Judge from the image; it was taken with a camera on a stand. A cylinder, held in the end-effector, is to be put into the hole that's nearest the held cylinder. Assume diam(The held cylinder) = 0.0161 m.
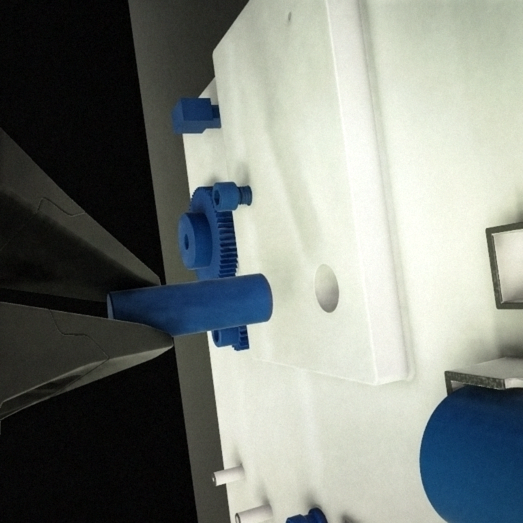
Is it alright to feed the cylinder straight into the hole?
Yes. It's lined up and straight, so push it straight in.
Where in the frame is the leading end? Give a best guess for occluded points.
(263,297)
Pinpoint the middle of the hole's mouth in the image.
(325,288)
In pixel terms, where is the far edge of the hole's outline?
(314,289)
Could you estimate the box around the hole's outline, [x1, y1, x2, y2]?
[313, 264, 338, 312]
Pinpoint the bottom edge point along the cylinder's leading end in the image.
(267,321)
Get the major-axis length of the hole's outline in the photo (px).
48 px
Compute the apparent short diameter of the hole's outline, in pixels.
24 px
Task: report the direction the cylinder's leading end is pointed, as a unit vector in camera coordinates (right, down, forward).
[0.93, -0.11, 0.36]
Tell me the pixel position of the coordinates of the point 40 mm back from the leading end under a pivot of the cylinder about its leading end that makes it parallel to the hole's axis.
(142,314)
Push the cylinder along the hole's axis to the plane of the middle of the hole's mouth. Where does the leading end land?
(325,288)
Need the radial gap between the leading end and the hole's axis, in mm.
0.2 mm
